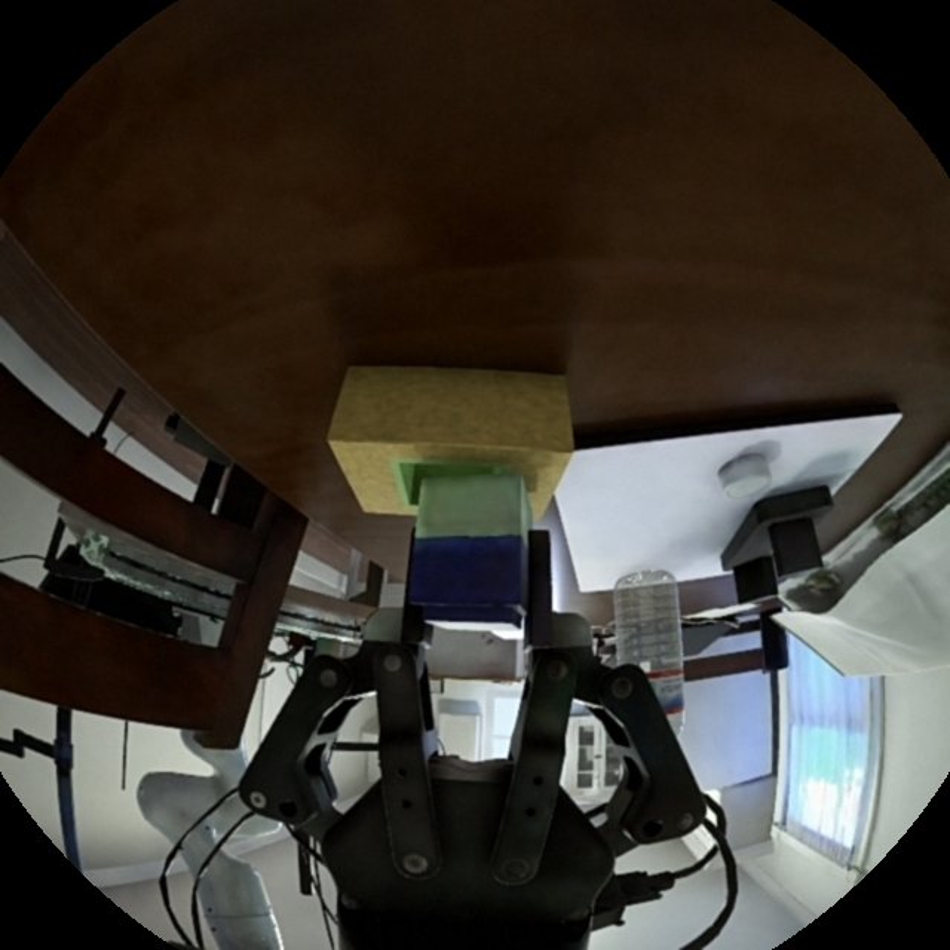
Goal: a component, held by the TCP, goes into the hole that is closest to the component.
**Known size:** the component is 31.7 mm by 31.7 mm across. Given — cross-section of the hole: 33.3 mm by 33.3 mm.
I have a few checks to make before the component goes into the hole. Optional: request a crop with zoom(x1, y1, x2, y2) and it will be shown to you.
zoom(320, 360, 630, 670)
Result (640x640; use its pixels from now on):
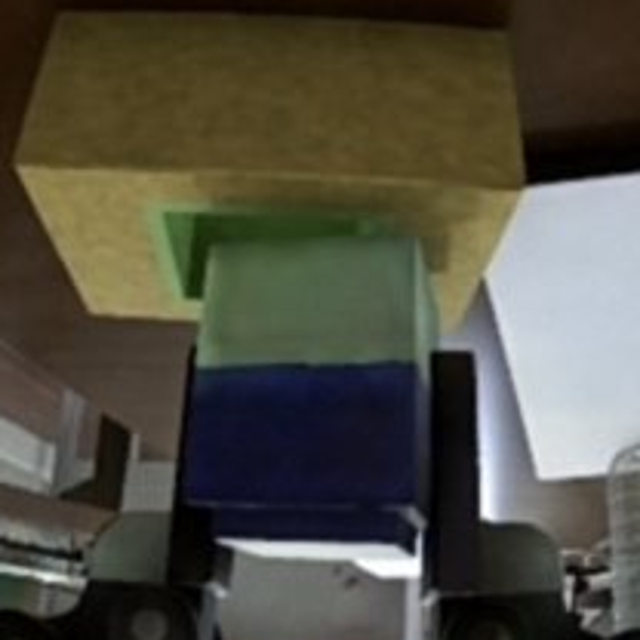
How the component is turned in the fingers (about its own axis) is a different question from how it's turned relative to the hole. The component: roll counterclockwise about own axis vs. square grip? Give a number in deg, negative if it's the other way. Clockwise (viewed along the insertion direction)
12
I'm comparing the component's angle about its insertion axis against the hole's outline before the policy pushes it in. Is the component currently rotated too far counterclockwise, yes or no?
Yes.
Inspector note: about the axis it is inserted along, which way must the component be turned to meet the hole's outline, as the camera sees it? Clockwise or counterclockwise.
clockwise
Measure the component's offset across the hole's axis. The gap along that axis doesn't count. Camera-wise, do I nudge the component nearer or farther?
farther
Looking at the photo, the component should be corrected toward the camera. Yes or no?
No
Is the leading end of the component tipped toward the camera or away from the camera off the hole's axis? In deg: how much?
toward, 1 degree
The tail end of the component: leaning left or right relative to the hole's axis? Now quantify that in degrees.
left, 1 degree
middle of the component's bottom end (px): x=332, y=281
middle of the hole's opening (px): x=269, y=264
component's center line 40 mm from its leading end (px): x=320, y=526
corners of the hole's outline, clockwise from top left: x=161, y=211, x=375, y=221, x=357, y=308, x=184, y=299
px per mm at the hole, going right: 5.8
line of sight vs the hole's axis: 63 degrees
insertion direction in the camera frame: [0.03, -0.88, 0.48]
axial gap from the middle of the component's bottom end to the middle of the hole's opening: 5.0 mm
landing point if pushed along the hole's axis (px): x=333, y=254
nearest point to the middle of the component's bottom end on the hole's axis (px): x=267, y=291
